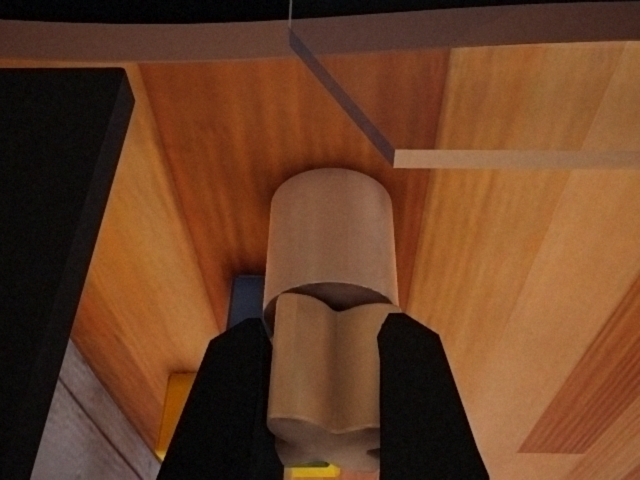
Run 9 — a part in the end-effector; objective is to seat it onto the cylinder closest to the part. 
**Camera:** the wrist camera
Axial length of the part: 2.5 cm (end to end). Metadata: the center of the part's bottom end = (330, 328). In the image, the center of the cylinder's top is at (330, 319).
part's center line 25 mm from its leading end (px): (327, 447)
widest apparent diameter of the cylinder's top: 136 px
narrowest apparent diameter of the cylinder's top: 68 px
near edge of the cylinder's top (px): (331, 282)
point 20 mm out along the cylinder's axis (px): (329, 410)
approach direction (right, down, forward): [0.02, -0.80, 0.59]
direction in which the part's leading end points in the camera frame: [0.03, -0.79, 0.61]
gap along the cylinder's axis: 2.5 mm
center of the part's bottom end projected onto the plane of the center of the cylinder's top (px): (330, 317)
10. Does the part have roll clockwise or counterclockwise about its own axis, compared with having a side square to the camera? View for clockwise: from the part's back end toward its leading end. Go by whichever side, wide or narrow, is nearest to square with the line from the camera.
clockwise
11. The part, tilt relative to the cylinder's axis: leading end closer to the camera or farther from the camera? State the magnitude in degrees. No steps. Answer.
farther, 1°
